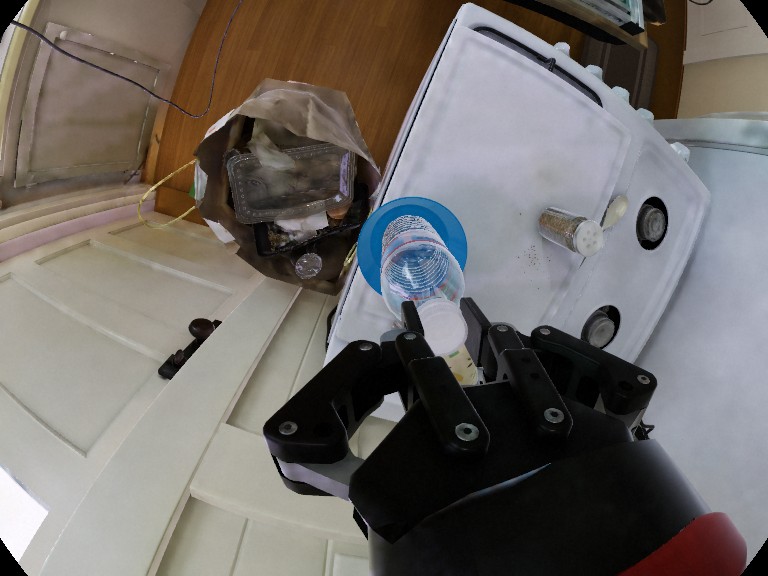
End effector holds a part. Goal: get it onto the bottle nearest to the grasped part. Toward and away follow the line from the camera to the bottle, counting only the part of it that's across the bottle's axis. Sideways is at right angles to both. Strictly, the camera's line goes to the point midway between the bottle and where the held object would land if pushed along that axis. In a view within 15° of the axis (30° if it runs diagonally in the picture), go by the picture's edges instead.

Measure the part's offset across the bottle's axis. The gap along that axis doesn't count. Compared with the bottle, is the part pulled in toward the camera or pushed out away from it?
Pulled in
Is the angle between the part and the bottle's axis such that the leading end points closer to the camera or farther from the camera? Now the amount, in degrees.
0°
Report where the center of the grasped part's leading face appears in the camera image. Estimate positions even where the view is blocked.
(437, 322)
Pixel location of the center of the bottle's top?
(432, 314)
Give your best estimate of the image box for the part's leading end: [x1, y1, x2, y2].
[411, 298, 462, 344]
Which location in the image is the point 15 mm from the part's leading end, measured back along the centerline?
(443, 335)
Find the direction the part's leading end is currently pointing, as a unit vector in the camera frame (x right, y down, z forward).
[-0.04, -0.36, 0.93]
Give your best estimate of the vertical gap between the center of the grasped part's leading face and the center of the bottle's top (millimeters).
21 mm
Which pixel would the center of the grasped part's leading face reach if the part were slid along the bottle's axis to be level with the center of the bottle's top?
(431, 306)
